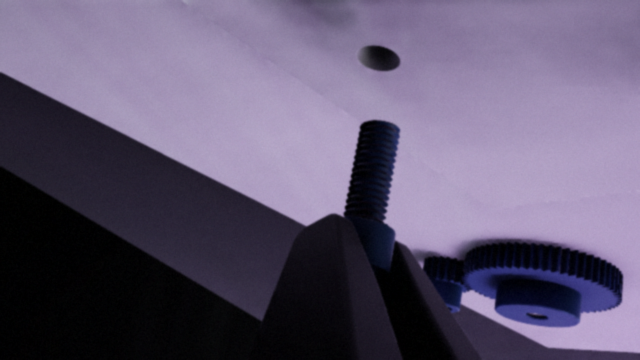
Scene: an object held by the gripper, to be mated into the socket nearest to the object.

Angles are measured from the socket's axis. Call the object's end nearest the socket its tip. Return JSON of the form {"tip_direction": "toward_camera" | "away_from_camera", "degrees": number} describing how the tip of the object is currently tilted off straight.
{"tip_direction": "toward_camera", "degrees": 3.7}
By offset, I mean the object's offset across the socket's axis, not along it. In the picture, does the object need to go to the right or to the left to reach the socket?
It needs to go to the left.
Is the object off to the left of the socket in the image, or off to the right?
It's off to the right.
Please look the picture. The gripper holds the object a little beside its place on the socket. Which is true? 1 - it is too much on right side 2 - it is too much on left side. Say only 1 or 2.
1
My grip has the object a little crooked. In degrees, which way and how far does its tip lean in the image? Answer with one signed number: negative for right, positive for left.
1.7°
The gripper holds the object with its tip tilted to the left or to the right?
The tip is tilted to the left.
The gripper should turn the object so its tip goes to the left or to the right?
So the tip goes to the right.
